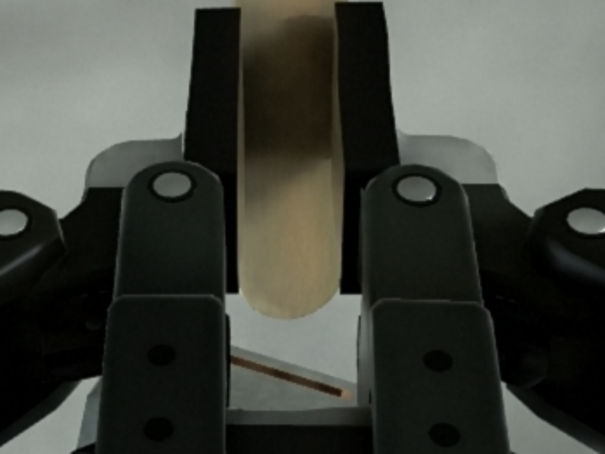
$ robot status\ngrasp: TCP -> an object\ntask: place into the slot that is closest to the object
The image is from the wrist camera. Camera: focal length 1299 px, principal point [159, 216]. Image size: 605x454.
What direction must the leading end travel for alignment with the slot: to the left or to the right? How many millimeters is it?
1.4 mm right
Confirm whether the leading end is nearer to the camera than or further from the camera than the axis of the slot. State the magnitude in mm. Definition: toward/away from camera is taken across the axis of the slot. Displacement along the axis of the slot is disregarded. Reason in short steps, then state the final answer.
Leading end at [290, 317], slot at [284, 375]
Gap along the axis ≈ 4.8 mm
Pushed straight in, it lands at [283, 342]
Its miss has a component of 31.6 px further from the camera
Scale that way ≈ 2.89 px/mm
Offset = 31.6 / 2.89 = 10.9 mm
Answer: 10.9 mm further
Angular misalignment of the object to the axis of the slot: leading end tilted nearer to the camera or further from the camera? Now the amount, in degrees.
6° further
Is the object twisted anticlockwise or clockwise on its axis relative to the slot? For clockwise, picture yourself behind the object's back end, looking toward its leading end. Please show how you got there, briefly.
Across its leading end, its midline runs from [261, 320] to [320, 313]
Matched to the slot, that would run from [261, 314] to [321, 320]
So it's rolled about 24° anticlockwise
Answer: anticlockwise
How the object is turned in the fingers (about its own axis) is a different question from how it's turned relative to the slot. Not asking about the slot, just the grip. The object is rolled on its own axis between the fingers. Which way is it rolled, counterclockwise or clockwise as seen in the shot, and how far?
Counterclockwise, 13°
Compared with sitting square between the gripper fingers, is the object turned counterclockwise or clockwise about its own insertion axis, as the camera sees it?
Counterclockwise
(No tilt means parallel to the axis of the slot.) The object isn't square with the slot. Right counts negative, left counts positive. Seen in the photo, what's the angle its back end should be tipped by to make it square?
-13°
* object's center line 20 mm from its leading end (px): [290, 205]
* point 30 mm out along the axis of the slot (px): [331, 200]
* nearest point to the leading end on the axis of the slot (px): [291, 348]
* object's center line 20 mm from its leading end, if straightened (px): [321, 205]
